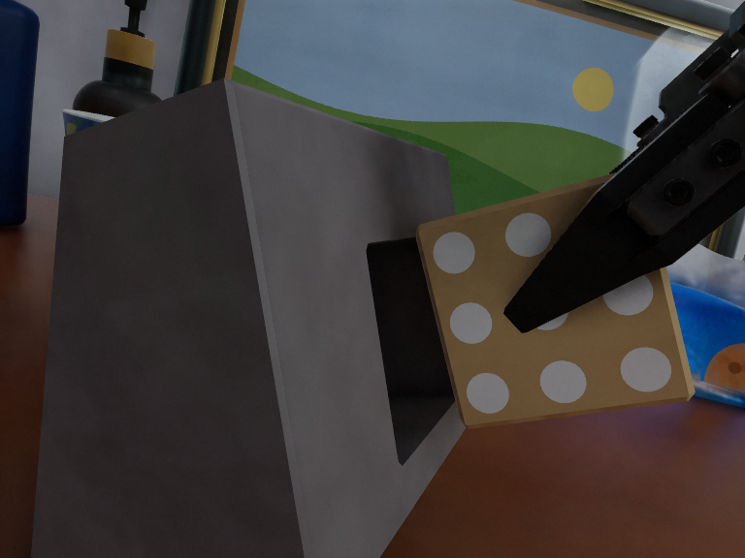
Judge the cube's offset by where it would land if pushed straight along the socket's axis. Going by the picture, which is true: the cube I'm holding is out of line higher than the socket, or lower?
higher
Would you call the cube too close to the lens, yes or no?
No
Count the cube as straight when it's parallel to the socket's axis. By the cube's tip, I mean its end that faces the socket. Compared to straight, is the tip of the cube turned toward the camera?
Yes
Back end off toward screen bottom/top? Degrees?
Toward screen top, 7°
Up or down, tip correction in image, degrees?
Up 7°
